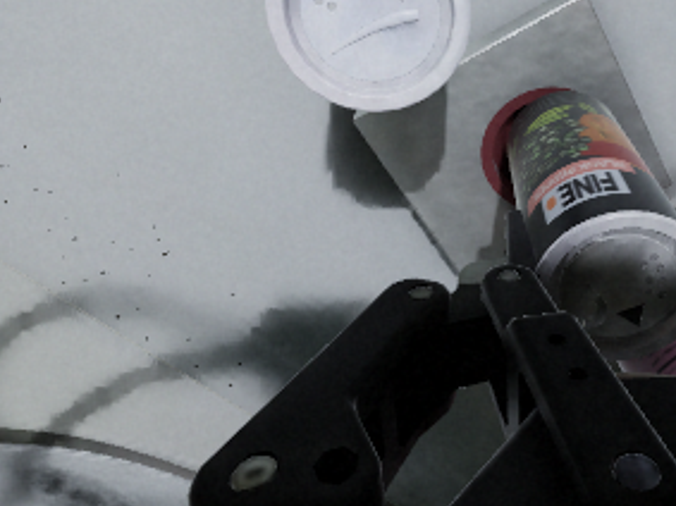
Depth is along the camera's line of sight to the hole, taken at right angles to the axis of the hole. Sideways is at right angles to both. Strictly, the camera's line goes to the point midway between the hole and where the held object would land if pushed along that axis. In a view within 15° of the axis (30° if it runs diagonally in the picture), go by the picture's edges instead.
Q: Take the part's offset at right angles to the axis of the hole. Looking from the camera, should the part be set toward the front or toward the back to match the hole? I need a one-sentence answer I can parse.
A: It should be set toward the back.
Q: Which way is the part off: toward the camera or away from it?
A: Toward the camera, 1.8 mm.
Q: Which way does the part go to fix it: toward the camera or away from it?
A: Away from the camera, 1.8 mm.
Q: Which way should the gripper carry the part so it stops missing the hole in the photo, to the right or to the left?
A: It should carry it to the left.
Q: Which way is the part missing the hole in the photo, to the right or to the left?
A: It's missing it to the right.
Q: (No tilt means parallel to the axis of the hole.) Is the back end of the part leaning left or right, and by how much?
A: Left, 2°
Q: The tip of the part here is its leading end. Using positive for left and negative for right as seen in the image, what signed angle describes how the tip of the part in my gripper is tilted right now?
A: -2°
